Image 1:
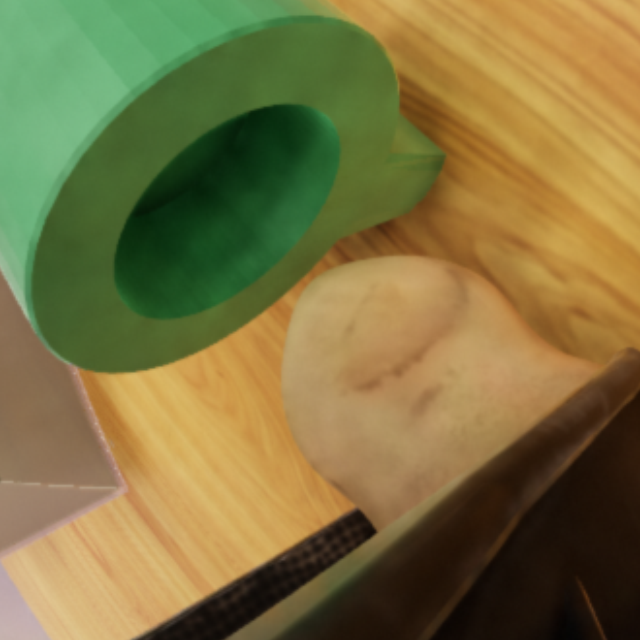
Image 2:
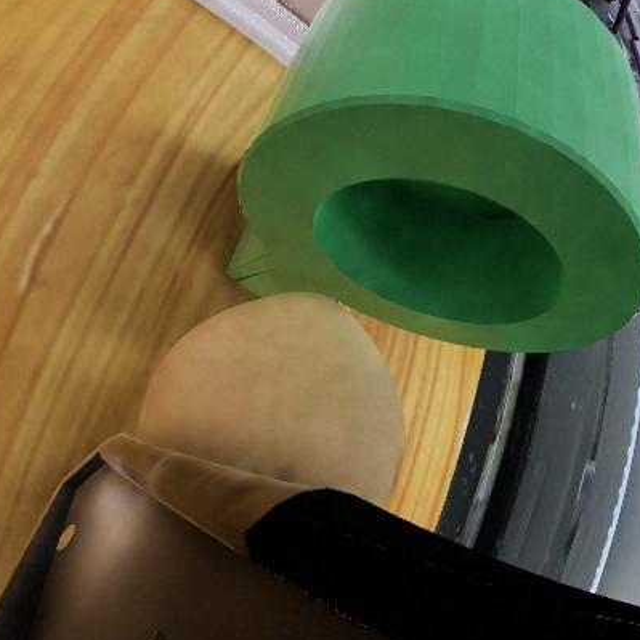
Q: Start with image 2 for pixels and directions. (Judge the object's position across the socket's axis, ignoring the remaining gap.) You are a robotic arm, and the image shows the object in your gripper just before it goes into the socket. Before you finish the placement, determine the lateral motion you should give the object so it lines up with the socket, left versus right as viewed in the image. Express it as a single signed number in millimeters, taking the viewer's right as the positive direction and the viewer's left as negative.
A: +12.4 mm

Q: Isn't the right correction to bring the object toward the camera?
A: Yes
